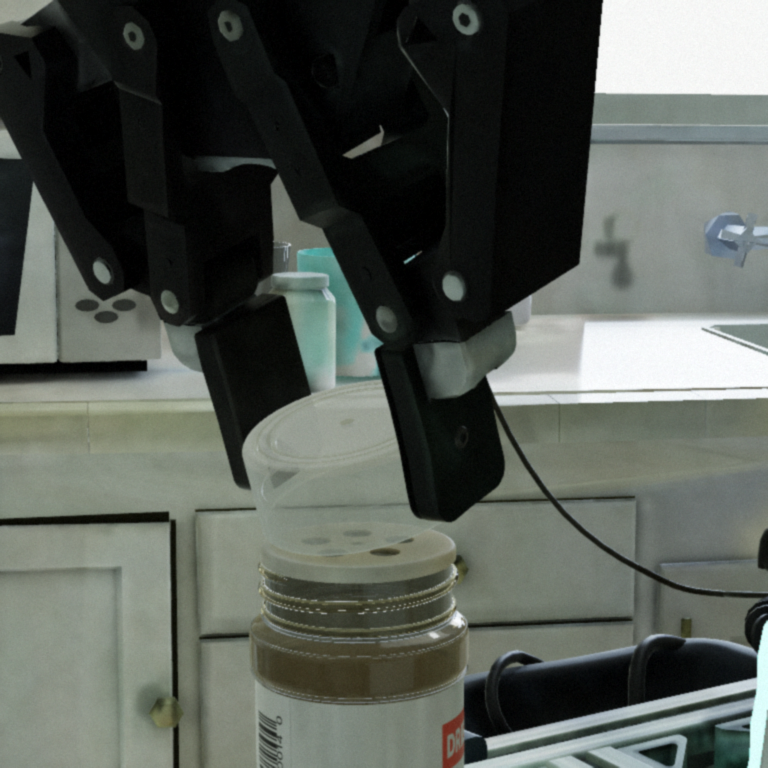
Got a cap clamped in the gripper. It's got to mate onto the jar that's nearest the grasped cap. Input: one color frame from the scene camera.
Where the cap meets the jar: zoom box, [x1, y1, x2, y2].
[130, 260, 570, 700]
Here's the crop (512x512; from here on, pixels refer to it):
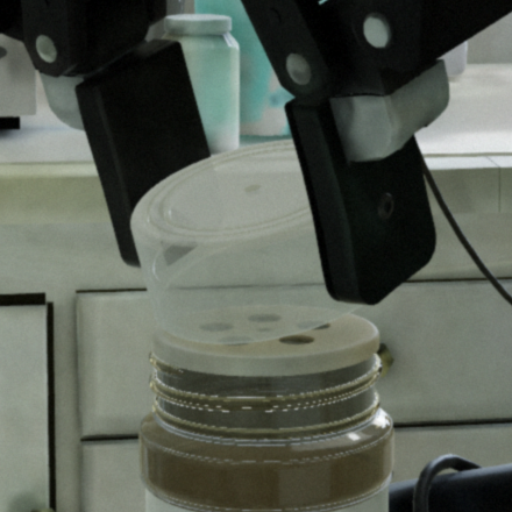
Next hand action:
Tilt the cap's rear end 12° right and 13° away from the camera, pivoting on its bottom. Shift the cap 1.9 mm left and 3.9 mm toward the camera. Then slide it straight on.
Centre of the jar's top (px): (265, 328)
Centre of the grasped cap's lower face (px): (275, 282)
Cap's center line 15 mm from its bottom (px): (256, 205)
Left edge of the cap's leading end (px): (153, 307)
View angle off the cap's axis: 66°
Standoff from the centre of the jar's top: 7.4 mm
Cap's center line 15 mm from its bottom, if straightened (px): (274, 197)
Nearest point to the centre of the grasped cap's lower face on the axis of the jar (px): (264, 287)
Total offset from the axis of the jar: 4.3 mm
